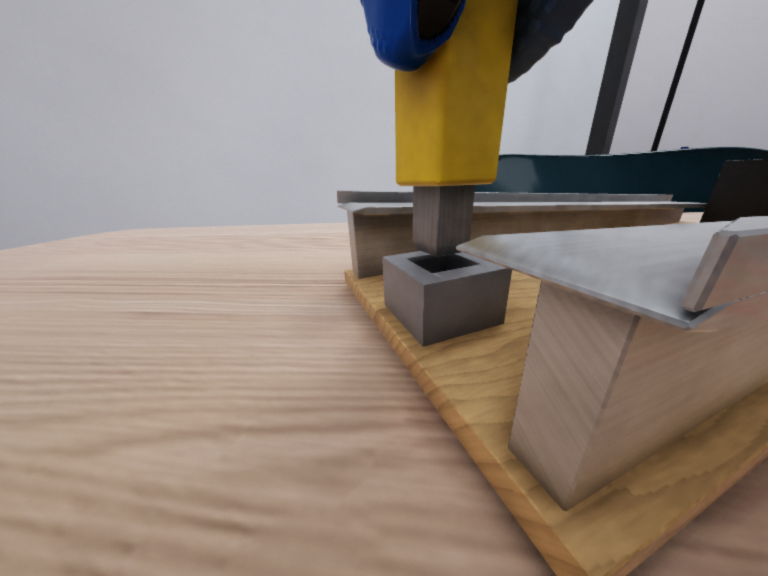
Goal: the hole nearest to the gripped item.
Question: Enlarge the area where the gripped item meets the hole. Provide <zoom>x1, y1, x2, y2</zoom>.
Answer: <zoom>300, 40, 550, 290</zoom>
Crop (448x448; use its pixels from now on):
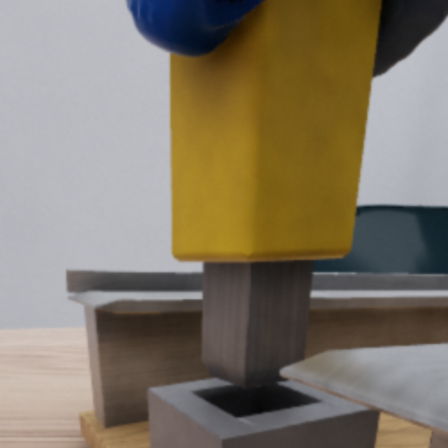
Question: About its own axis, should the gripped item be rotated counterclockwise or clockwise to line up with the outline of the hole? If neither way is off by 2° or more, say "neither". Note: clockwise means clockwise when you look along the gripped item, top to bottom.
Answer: Clockwise
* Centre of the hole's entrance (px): [253, 396]
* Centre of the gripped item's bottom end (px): [250, 378]
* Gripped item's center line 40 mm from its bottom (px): [266, 87]
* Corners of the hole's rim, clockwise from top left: [193, 391], [265, 380], [319, 401], [238, 416]
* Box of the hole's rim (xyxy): [193, 380, 319, 416]
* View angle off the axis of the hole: 73°
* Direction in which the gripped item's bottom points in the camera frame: [0.03, 0.93, 0.38]
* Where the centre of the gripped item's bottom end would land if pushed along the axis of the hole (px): [249, 396]
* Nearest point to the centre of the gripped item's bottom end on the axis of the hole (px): [254, 378]
